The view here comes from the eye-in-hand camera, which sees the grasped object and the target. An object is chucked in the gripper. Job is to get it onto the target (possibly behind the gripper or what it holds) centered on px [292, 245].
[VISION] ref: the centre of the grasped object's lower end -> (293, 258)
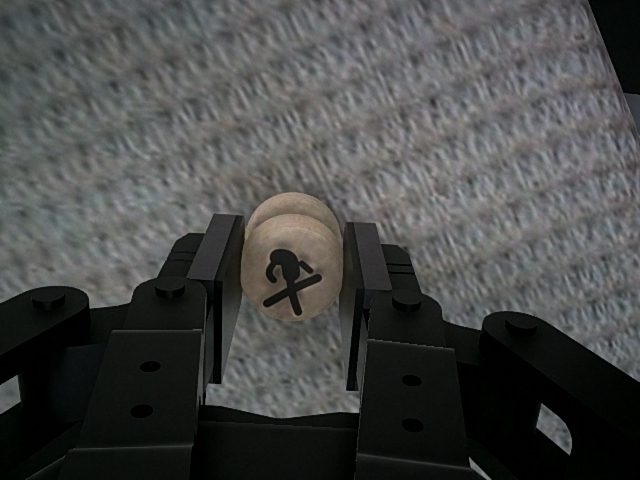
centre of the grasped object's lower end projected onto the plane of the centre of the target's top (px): (293, 246)
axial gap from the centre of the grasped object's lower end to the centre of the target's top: 0.0103 m
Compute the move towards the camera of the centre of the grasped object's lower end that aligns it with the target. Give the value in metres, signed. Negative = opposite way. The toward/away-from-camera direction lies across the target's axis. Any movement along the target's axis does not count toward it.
+0.0003
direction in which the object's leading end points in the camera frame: [-0.01, -0.38, 0.92]
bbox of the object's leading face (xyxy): [243, 212, 342, 302]
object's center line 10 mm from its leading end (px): (291, 276)
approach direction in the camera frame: [-0.02, -0.26, 0.97]
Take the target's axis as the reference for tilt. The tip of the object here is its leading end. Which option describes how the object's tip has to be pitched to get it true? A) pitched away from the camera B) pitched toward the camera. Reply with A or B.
A
